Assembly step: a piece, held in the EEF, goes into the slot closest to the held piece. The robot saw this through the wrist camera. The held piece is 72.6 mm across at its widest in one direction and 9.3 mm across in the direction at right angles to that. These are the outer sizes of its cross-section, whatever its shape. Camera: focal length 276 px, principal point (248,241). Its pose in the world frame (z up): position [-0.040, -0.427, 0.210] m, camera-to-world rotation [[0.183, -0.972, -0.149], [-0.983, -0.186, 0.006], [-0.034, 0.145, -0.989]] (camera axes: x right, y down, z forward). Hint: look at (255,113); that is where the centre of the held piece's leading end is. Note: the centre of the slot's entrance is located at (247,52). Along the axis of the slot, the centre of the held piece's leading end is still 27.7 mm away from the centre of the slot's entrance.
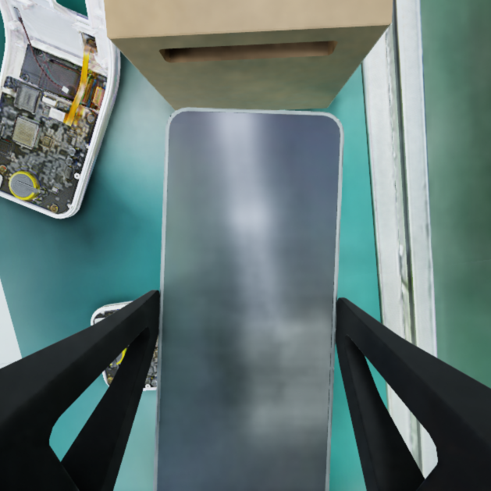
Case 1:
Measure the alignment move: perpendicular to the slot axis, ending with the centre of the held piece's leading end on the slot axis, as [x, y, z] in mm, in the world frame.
[-0.6, 2.6, -8.3]

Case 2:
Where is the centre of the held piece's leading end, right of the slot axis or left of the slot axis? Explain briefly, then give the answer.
Leading end at (255,113), slot at (247,52)
Gap along the axis ≈ 27.7 mm
Pushed straight in, it lands at (253,41)
Its miss has a component of 6.2 px right
Scale that way ≈ 2.39 px/mm
Offset = 6.2 / 2.39 = 2.6 mm
=> right

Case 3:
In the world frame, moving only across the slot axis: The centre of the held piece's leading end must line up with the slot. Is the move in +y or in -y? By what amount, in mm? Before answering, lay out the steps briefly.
Move right ≈ -2.6 mm, along [0.21, -0.98, -0.01]
Move away from the camera ≈ 8.3 mm, along [0.00, 0.01, -1.00]
y: -2.6 × -0.98 + 8.3 × 0.01 = 2.6 mm
=> +y, 2.6 mm

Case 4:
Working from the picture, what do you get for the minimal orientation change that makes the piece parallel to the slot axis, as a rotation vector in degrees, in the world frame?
[2, -7, 3]

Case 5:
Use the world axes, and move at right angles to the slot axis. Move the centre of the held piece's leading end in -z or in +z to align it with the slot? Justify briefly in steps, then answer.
Move right ≈ -2.6 mm, along [0.21, -0.98, -0.01]
Move away from the camera ≈ 8.3 mm, along [0.00, 0.01, -1.00]
z: -2.6 × -0.01 + 8.3 × -1.0 = -8.3 mm
=> -z

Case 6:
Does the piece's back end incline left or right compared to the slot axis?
left

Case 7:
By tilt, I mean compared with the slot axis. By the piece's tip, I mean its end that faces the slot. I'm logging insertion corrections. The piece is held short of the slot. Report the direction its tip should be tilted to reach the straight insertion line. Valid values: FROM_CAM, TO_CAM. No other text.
TO_CAM

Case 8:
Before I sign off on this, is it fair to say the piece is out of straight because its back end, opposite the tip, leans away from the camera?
No

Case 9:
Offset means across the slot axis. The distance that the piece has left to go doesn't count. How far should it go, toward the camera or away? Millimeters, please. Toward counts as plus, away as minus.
-8.3 mm

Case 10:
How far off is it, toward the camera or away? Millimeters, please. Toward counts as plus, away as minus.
+8.3 mm
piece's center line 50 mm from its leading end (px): (250,232)
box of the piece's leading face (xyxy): [175, 106, 335, 120]
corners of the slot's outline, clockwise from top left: (157,49), (338,40), (331,55), (166,62)
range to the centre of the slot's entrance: 14.5 cm
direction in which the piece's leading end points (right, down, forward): [0.04, -1.00, -0.01]
